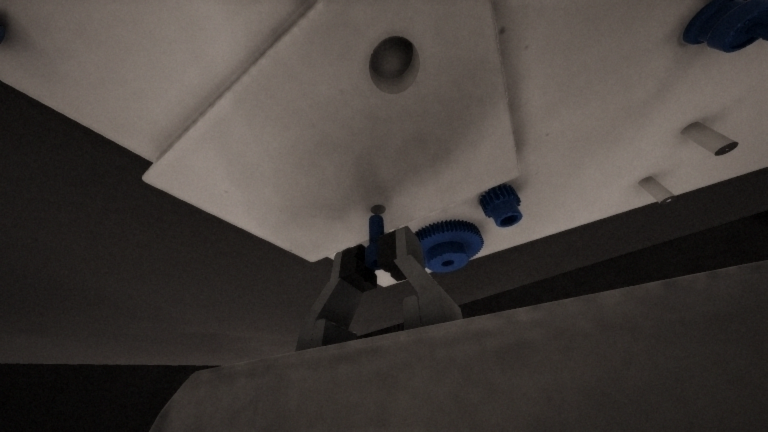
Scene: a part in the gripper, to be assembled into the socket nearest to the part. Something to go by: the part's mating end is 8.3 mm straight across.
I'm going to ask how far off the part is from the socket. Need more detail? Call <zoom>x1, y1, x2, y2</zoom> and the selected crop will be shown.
<zoom>330, 180, 430, 280</zoom>
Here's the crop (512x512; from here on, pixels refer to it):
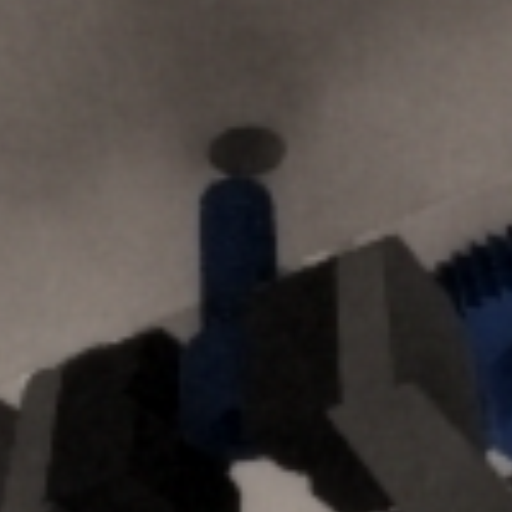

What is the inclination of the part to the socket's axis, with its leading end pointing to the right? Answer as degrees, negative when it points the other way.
0.7

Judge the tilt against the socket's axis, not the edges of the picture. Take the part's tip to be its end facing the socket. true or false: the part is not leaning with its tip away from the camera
false

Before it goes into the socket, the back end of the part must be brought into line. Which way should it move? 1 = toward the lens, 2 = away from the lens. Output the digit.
2

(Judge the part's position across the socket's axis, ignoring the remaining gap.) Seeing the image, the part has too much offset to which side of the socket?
The left

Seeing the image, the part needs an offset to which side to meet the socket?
The right
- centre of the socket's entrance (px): (247, 153)
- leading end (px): (236, 201)
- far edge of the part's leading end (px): (238, 225)
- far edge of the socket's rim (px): (249, 177)
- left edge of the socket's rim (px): (208, 156)
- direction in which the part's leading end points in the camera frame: [-0.07, -0.73, 0.68]
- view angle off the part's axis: 47.6°
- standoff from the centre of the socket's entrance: 0.007 m
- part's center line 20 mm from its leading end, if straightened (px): (248, 359)
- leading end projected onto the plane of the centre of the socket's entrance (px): (233, 154)
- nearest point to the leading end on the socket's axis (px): (251, 200)
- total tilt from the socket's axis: 4.5°
